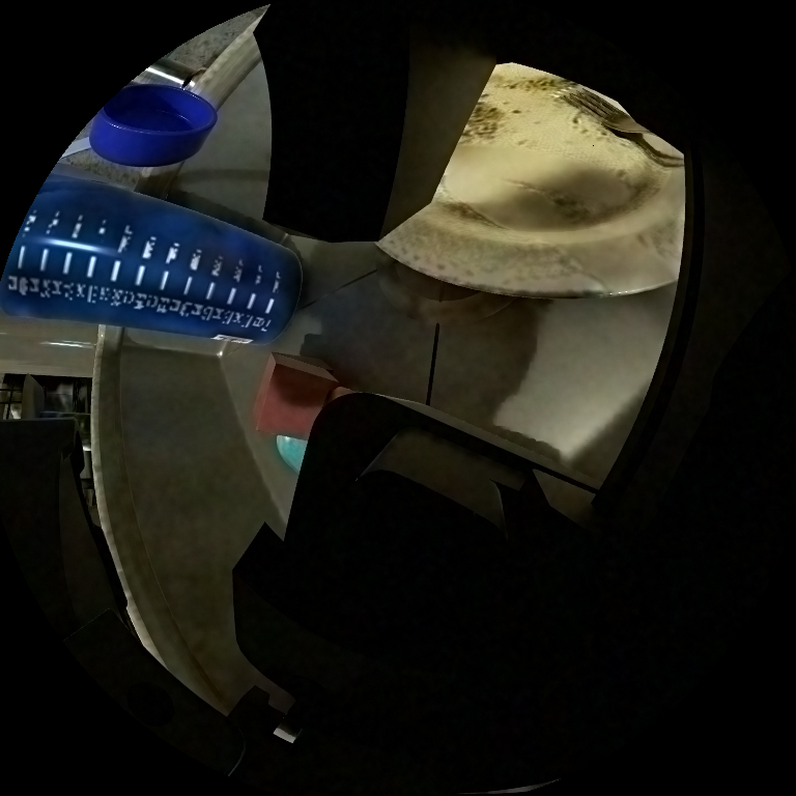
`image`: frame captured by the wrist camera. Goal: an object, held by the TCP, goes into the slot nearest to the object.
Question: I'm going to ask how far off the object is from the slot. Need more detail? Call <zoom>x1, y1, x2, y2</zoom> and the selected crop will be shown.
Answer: <zoom>270, 350, 380, 460</zoom>
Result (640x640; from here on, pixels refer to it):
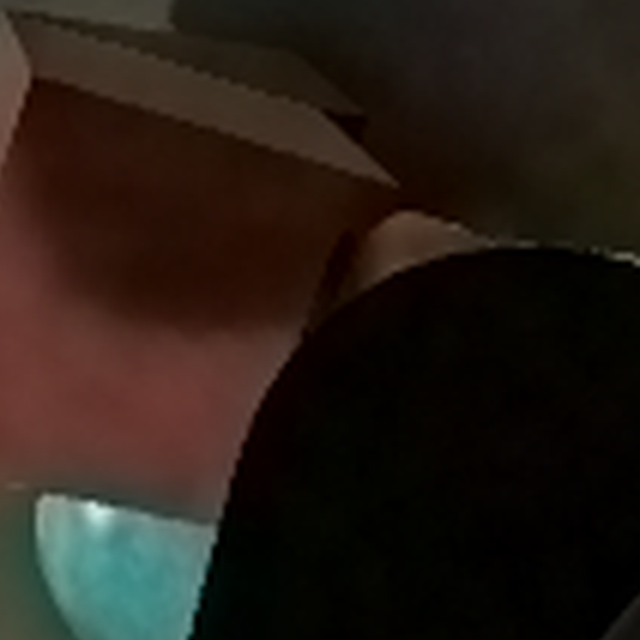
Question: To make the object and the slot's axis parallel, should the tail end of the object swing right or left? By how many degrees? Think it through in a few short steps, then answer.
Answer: Leading end at [366, 245]
10 mm back along its center line: [410, 287]
If it were straight, that would be at [397, 279]
The difference has a component of 12.7 px right
At about 9.92 px/mm, that's 12.7 / 9.92 = 1.3 mm
Its tail end leans asin(1.3 / 10) = 7° that way, so its leading end points left
Answer: 7° left
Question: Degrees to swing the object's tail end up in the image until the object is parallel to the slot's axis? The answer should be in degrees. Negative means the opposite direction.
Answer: 7
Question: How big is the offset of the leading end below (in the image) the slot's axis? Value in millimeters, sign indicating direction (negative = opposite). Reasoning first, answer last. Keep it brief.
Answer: Leading end at [366, 245], slot at [324, 301]
Gap along the axis ≈ 2.0 mm
Pushed straight in, it lands at [360, 239]
Its miss has a component of 54.0 px up in the image
Scale that way ≈ 9.03 px/mm
Offset = 54.0 / 9.03 = 6.0 mm
Answer: -6.0
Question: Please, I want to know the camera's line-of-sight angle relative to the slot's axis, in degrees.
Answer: 27
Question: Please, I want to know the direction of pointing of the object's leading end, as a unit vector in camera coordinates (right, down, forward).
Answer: [-0.60, -0.42, 0.68]
